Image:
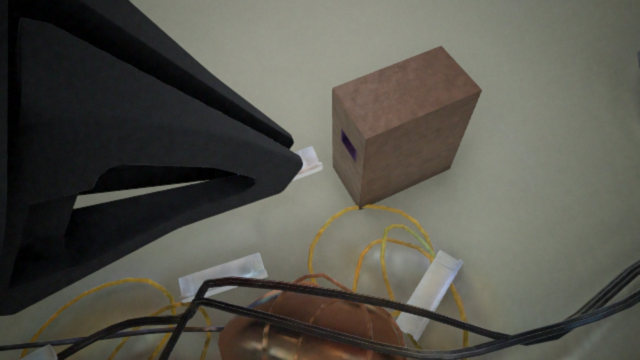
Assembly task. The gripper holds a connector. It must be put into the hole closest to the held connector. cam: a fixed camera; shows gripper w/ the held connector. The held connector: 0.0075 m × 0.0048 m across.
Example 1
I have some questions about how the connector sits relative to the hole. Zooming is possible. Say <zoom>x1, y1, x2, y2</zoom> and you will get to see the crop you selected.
<zoom>280, 110, 380, 210</zoom>
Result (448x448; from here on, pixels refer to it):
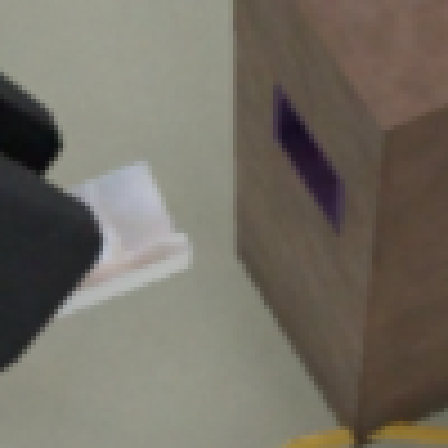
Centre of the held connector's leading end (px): (172, 211)
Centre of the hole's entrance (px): (307, 159)
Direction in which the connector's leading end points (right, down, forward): [0.93, -0.35, 0.10]
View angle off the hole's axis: 73°
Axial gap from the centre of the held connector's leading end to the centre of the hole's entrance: 10.5 mm
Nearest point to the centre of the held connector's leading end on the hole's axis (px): (174, 215)
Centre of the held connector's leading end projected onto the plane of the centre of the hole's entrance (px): (304, 155)

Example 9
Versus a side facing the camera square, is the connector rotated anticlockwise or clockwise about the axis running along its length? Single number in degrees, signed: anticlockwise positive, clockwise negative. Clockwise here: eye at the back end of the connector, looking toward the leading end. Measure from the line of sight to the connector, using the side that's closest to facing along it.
16

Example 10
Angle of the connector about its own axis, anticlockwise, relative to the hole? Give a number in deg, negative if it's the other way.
-16

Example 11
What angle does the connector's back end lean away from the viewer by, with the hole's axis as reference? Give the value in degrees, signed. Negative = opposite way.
6

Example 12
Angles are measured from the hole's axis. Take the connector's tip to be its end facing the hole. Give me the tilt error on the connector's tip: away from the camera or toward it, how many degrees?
Toward the camera, 6°
